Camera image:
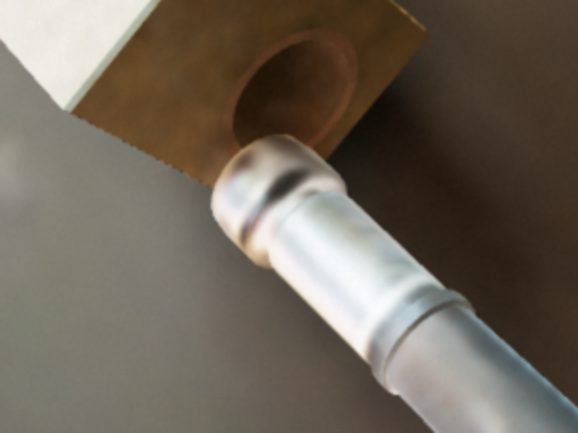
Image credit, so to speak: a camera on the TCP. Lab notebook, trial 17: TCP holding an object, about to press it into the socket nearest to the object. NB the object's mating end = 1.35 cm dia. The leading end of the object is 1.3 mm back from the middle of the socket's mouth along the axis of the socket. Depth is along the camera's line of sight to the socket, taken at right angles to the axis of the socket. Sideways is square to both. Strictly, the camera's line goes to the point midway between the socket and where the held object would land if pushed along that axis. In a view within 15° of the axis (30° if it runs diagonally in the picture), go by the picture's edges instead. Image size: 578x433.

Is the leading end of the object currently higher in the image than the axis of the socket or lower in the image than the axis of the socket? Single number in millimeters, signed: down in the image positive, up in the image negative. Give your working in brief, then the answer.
Leading end at (253, 177), socket at (291, 99)
Gap along the axis ≈ 1.3 mm
Pushed straight in, it lands at (247, 170)
Its miss has a component of 81.3 px down in the image
Scale that way ≈ 8.82 px/mm
Offset = 81.3 / 8.82 = 9.2 mm
=> 9.2
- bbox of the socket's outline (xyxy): [232, 39, 348, 158]
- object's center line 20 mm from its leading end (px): (361, 281)
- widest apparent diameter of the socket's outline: 141 px
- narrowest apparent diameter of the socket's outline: 88 px
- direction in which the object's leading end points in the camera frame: [-0.59, -0.56, 0.58]
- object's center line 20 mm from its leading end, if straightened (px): (358, 284)
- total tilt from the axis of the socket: 1°
